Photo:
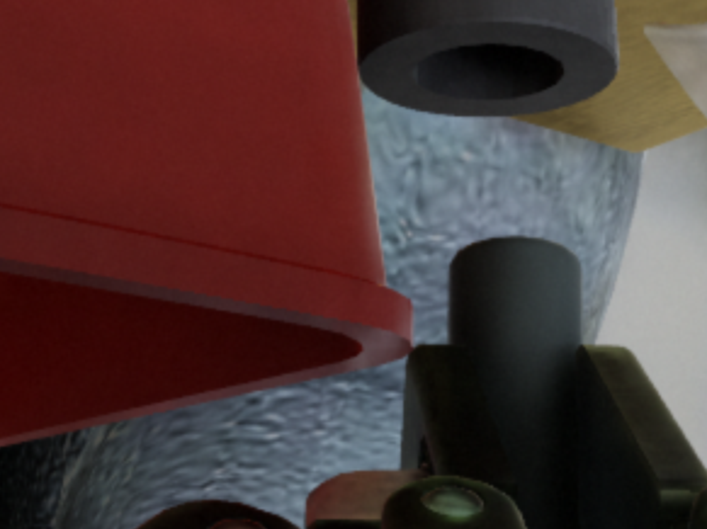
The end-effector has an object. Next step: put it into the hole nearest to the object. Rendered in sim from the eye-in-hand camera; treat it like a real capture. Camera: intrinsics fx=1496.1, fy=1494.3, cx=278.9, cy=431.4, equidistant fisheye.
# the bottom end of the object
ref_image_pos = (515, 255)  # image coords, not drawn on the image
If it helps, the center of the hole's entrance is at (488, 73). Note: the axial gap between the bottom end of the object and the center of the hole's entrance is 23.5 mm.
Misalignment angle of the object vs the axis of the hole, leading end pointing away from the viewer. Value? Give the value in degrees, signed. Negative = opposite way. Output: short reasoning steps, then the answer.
Leading end at (515, 255)
20 mm back along its center line: (515, 417)
If it were straight, that would be at (518, 421)
The difference has a component of 2.7 px toward the viewer
At about 1.29 px/mm, that's 2.7 / 1.29 = 2.1 mm
Its rear end leans asin(2.1 / 20) = 6° that way, so its leading end points away from the viewer
Answer: 6

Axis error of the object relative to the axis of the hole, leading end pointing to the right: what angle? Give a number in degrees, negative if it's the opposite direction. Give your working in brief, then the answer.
Leading end at (515, 255)
20 mm back along its center line: (515, 417)
If it were straight, that would be at (518, 421)
The difference has a component of 2.5 px to the left
At about 8.58 px/mm, that's 2.5 / 8.58 = 0.3 mm
Its rear end leans asin(0.3 / 20) = 1° that way, so its leading end points to the right
Answer: 1

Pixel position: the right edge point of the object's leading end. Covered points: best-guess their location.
(581, 255)

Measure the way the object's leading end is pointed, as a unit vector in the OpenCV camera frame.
[0.04, -0.97, 0.24]

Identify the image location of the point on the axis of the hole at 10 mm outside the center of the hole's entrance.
(490, 149)

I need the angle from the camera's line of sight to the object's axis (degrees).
69°

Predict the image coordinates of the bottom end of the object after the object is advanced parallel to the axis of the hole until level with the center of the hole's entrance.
(509, 72)
